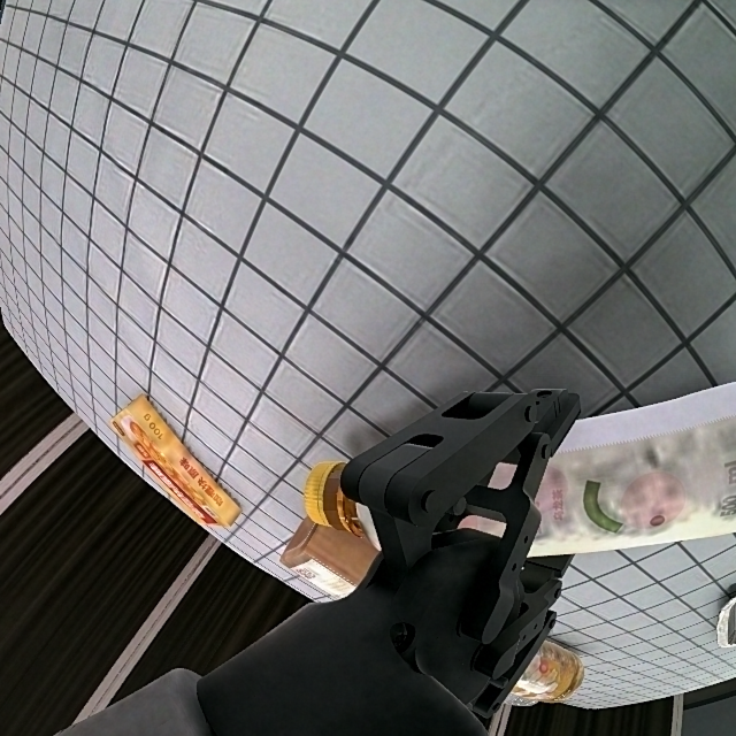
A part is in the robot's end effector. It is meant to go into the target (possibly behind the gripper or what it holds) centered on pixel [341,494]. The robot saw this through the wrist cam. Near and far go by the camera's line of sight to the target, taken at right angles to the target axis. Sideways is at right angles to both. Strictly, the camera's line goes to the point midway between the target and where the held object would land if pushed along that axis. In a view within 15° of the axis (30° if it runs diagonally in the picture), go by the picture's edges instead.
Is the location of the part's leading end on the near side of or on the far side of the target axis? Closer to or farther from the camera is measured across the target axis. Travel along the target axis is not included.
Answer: Near side
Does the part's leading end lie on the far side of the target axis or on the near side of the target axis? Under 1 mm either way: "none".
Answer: Near side
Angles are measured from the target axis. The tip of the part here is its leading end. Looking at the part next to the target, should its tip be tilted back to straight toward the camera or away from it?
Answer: Its tip should be tilted back toward the camera.
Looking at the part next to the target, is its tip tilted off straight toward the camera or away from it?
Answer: Its tip is tilted off away from the camera.
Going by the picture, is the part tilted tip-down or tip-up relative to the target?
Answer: tip-down
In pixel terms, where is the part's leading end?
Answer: (340, 499)
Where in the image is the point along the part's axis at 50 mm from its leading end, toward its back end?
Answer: (425, 499)
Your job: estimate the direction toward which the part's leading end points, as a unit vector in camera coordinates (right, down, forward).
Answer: [-0.86, 0.17, 0.48]
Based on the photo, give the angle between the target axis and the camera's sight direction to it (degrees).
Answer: 59°
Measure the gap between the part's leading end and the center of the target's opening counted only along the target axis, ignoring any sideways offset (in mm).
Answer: 6.7 mm
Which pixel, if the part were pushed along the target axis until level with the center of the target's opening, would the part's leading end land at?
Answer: (330, 498)
